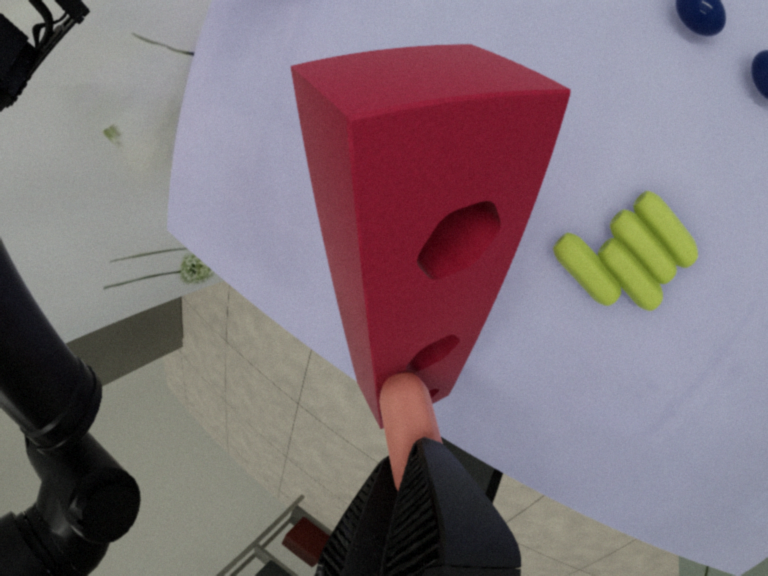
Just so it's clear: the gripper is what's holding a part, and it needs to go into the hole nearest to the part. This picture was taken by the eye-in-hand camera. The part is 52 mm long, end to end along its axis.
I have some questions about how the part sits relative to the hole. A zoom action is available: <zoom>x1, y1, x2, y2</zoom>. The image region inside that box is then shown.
<zoom>290, 270, 520, 500</zoom>
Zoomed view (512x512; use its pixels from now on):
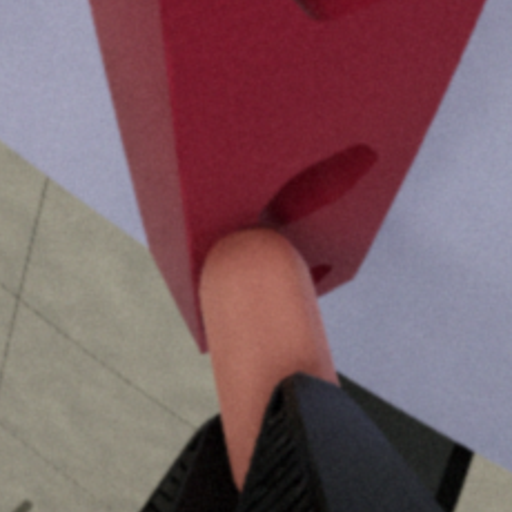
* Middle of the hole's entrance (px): (319, 187)
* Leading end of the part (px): (245, 243)
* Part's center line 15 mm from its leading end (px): (261, 315)
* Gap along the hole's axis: 1.8 mm
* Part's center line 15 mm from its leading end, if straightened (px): (283, 310)
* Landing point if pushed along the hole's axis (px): (241, 235)

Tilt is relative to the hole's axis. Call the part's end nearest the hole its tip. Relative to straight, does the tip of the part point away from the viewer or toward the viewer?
away

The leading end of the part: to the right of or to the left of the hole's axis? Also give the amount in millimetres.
17.5 mm left

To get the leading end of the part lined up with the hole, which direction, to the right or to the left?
Right

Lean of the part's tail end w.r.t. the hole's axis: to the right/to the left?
Left

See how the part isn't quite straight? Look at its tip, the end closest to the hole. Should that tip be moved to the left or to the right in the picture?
Left
